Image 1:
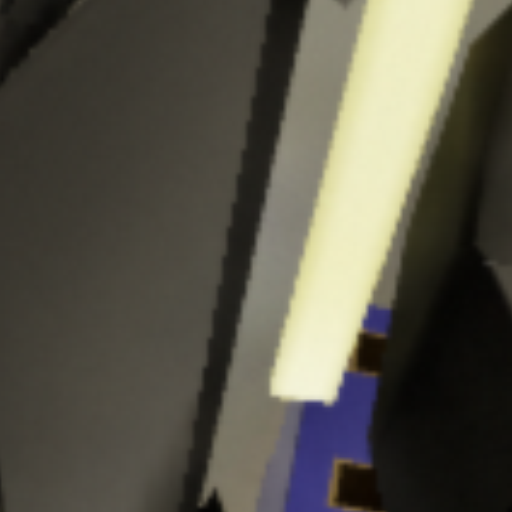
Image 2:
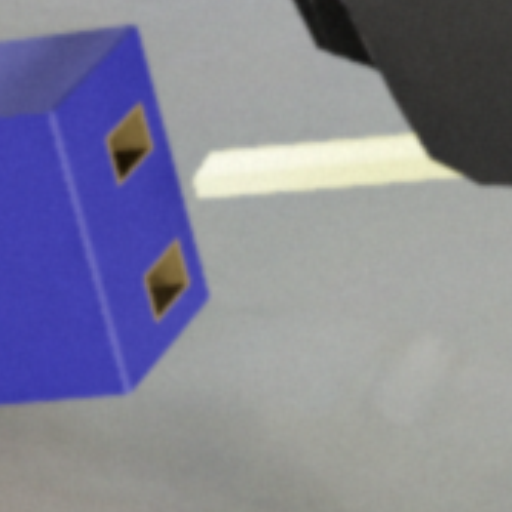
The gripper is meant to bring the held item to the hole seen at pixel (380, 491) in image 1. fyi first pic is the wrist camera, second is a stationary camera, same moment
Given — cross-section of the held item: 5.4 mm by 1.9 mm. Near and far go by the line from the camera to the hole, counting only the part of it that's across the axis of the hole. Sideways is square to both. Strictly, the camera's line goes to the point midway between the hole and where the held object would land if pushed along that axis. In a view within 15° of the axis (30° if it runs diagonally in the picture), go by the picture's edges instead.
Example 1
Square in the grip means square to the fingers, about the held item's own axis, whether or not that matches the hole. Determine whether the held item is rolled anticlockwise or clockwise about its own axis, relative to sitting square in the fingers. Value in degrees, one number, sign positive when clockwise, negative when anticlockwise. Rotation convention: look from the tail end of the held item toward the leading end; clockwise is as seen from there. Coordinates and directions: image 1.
-5

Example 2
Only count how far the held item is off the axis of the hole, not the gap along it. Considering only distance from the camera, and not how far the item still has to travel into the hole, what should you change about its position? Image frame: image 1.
Move it closer to the camera

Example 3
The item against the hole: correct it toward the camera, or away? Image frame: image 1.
toward the camera

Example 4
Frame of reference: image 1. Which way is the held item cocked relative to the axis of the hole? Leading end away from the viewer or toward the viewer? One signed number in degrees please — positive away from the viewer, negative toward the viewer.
-1

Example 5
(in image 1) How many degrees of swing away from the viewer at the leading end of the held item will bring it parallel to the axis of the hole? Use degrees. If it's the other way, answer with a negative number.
1

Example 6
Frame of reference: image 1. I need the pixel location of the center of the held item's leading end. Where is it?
(302, 389)

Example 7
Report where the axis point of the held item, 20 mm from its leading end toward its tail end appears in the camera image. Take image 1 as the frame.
(345, 249)

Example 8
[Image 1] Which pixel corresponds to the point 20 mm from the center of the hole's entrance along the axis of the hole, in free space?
(441, 378)

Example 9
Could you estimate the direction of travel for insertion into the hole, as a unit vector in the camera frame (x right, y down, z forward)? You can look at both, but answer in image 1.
[-0.13, 0.63, 0.76]

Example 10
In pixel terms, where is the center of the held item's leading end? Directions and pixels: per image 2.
(205, 174)

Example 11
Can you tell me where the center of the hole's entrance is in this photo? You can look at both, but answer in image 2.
(129, 143)

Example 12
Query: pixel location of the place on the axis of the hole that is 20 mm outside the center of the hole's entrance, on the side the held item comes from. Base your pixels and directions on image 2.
(332, 120)

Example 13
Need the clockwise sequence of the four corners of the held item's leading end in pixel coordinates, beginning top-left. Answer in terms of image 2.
(211, 151), (216, 169), (198, 198), (193, 180)

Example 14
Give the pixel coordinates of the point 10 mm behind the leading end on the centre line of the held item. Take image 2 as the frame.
(304, 166)

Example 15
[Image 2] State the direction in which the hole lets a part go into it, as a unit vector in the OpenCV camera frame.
[-0.85, 0.07, 0.52]

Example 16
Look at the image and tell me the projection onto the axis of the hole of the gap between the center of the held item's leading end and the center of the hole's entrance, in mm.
2.5

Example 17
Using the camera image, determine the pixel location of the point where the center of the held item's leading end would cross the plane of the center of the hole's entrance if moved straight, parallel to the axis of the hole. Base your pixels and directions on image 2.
(180, 177)

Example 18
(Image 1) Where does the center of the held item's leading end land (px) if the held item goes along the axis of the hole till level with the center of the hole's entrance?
(298, 402)
